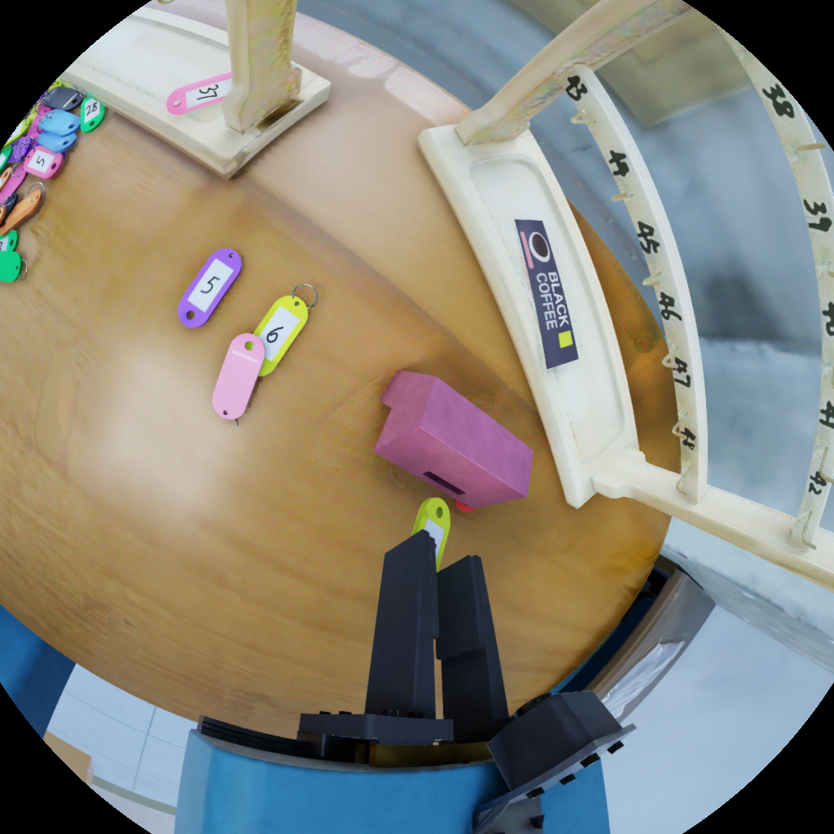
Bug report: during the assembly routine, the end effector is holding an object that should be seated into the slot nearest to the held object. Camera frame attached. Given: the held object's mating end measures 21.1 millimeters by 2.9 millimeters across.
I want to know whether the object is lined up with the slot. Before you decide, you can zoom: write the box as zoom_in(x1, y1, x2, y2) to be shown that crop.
zoom_in(390, 450, 490, 550)
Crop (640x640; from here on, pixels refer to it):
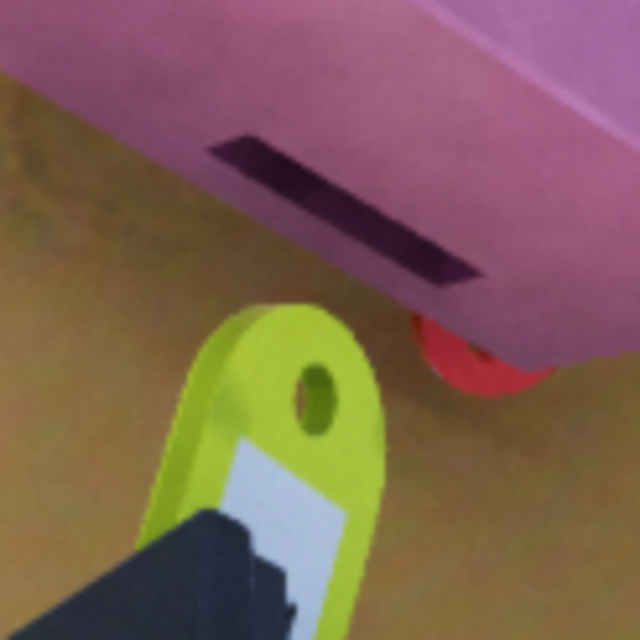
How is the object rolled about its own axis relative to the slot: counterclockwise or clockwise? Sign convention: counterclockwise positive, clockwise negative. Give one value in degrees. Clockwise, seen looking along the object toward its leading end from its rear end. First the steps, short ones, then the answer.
Across its leading end, its midline runs from (305, 320) to (337, 319)
Matched to the slot, that would run from (309, 323) to (333, 316)
So it's rolled about 17° clockwise
Answer: -17
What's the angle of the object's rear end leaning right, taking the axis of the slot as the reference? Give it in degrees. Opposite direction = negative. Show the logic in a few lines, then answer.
Leading end at (321, 320)
10 mm back along its center line: (287, 445)
If it were straight, that would be at (285, 446)
The difference has a component of 1.5 px right
At about 14.1 px/mm, that's 1.5 / 14.1 = 0.1 mm
Its rear end leans asin(0.1 / 10) = 1° that way, so its leading end points left
Answer: +1
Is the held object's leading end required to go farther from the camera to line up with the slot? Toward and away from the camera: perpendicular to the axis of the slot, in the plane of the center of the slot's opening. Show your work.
Leading end at (321, 320), slot at (348, 214)
Gap along the axis ≈ 9.9 mm
Pushed straight in, it lands at (355, 200)
Its miss has a component of 15.7 px closer to the camera
Scale that way ≈ 5.48 px/mm
Offset = 15.7 / 5.48 = 2.9 mm
Answer: yes
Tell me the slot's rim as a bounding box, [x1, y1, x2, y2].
[202, 133, 488, 287]
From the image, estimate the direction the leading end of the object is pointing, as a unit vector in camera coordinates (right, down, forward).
[0.27, -0.78, 0.57]
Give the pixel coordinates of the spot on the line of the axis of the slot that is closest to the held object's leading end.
(315, 332)
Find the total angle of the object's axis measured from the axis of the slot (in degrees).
1 degree
